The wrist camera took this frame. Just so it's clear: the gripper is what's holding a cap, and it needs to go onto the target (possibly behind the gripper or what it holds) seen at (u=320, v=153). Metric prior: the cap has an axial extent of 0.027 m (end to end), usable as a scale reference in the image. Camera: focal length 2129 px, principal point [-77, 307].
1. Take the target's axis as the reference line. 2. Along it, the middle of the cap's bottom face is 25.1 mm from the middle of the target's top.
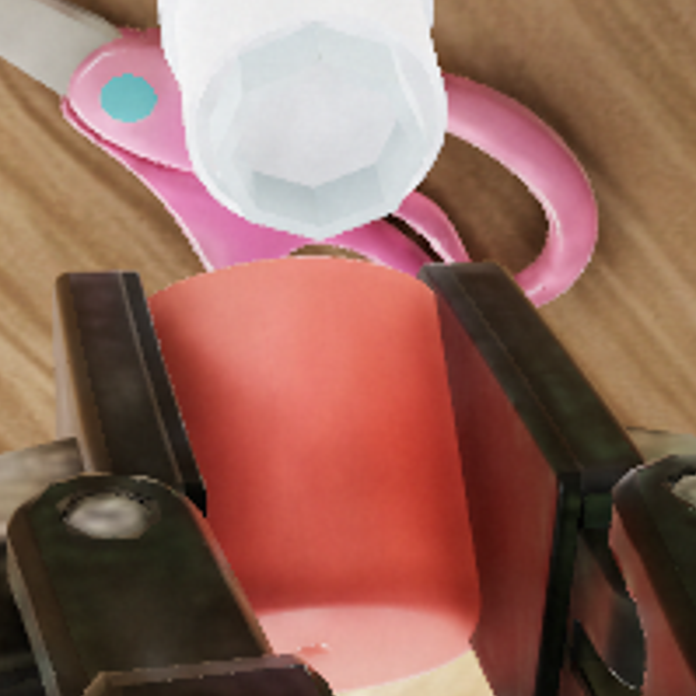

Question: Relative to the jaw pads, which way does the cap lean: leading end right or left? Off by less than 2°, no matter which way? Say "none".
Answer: none

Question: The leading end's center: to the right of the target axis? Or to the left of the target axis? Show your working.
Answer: Leading end at [274, 332], target at [320, 153]
Gap along the axis ≈ 25.1 mm
Pushed straight on, it lands at [251, 159]
Its miss has a component of 68.8 px left
Scale that way ≈ 11.4 px/mm
Offset = 68.8 / 11.4 = 6.0 mm
Answer: Left

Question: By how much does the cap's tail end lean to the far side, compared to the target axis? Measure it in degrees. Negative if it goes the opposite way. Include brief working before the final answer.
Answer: If it were straight, the cap would be seen about 38° from end-on
It's seen about 65° from end-on
Its tail end leans 65 - 38 = 27° to the far side, so its leading end points to the near side
Answer: 27
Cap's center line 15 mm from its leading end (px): [296, 508]
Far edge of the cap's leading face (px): [288, 397]
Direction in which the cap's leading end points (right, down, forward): [-0.04, -0.89, 0.45]
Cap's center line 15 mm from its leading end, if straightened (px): [291, 457]
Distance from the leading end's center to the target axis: 6.1 mm
